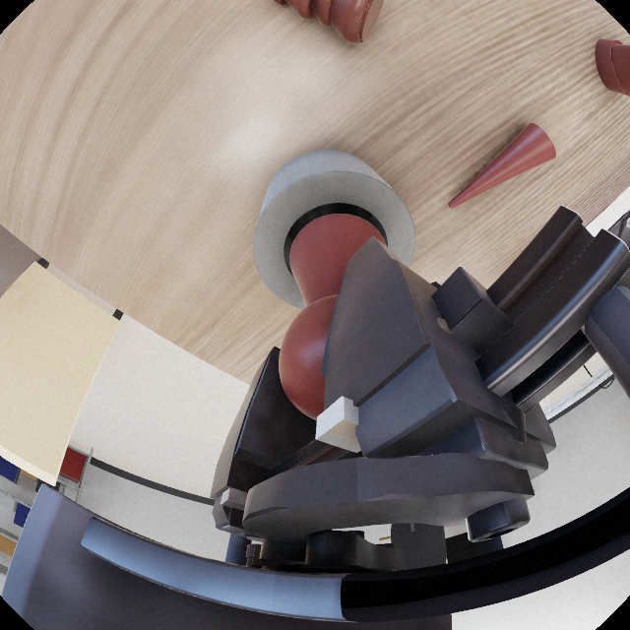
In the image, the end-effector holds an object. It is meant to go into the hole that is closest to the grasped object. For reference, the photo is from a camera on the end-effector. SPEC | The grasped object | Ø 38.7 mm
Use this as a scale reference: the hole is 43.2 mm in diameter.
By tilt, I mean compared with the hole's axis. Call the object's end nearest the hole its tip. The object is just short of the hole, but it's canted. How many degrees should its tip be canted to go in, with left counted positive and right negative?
+4°
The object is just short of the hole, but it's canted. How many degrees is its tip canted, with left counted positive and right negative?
-4°
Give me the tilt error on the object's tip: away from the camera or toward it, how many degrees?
Away from the camera, 4°
